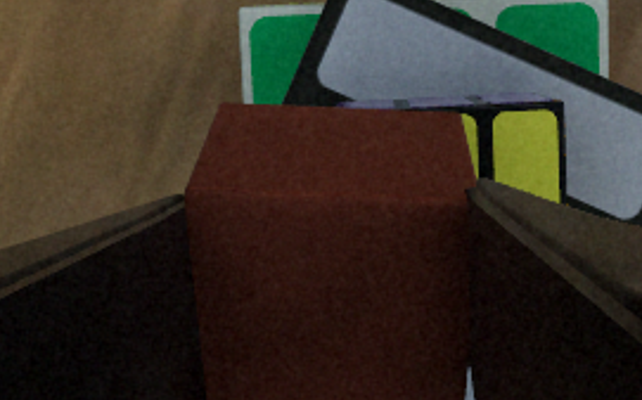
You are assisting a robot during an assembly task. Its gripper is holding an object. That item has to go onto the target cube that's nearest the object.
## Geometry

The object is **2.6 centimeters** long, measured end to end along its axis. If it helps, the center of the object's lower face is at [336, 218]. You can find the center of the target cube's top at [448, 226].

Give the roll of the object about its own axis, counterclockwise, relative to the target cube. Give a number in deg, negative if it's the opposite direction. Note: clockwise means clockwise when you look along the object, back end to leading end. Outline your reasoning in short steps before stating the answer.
Across its leading end, its midline runs from [218, 213] to [453, 223]
Matched to the target cube, that would run from [219, 223] to [453, 212]
So it's rolled about 6° clockwise
=> -6
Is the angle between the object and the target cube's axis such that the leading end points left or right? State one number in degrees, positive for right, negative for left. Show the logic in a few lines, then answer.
Leading end at [336, 218]
20 mm back along its center line: [330, 300]
If it were straight, that would be at [327, 248]
The difference has a component of 2.2 px right
At about 10.76 px/mm, that's 2.2 / 10.76 = 0.2 mm
Its back end leans asin(0.2 / 20) = 1° that way, so its leading end points left
=> -1
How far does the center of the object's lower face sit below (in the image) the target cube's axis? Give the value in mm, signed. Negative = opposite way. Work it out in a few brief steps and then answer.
Leading end at [336, 218], target cube at [448, 226]
Gap along the axis ≈ 12.6 mm
Pushed straight on, it lands at [340, 203]
Its miss has a component of 22.7 px toward the top of the picture
Scale that way ≈ 8.29 px/mm
Offset = 22.7 / 8.29 = 2.7 mm
=> -2.7
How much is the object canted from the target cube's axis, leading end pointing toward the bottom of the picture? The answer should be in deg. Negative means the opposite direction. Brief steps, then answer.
Leading end at [336, 218]
20 mm back along its center line: [330, 300]
If it were straight, that would be at [327, 248]
The difference has a component of 52.9 px toward the bottom of the picture
At about 10.59 px/mm, that's 52.9 / 10.59 = 5.0 mm
Its back end leans asin(5.0 / 20) = 14° that way, so its leading end points toward the top of the picture
=> -14
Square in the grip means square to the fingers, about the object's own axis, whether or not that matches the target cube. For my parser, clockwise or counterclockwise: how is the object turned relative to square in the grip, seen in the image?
clockwise
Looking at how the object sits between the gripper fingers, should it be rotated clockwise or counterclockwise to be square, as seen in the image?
Counterclockwise
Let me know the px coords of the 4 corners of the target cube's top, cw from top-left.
[322, 112], [565, 100], [572, 338], [335, 349]
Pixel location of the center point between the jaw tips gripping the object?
[323, 225]
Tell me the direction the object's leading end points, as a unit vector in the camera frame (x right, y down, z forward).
[0.01, -0.37, 0.93]
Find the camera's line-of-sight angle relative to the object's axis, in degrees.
23 degrees
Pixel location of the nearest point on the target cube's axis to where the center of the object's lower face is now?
[454, 243]
